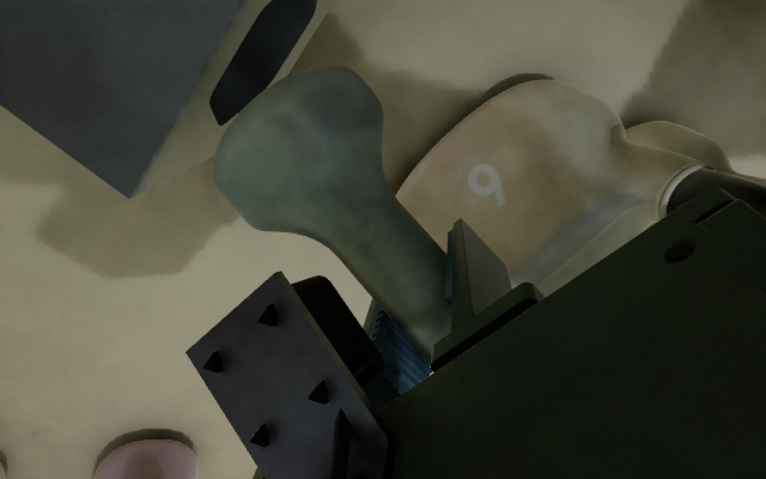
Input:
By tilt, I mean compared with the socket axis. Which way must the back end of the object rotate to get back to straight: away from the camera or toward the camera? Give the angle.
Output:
Away from the camera, 2°

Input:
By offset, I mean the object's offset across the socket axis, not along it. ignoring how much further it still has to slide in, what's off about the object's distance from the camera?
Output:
it's too close

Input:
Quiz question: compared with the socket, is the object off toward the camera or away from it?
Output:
Toward it

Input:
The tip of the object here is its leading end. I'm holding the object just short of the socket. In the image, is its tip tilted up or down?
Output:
Up

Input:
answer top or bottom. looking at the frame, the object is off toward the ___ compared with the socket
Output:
bottom

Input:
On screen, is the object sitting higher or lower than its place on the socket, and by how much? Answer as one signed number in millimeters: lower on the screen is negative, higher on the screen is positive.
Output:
-14.8 mm

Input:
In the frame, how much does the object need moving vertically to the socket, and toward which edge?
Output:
14.8 mm, toward the top edge
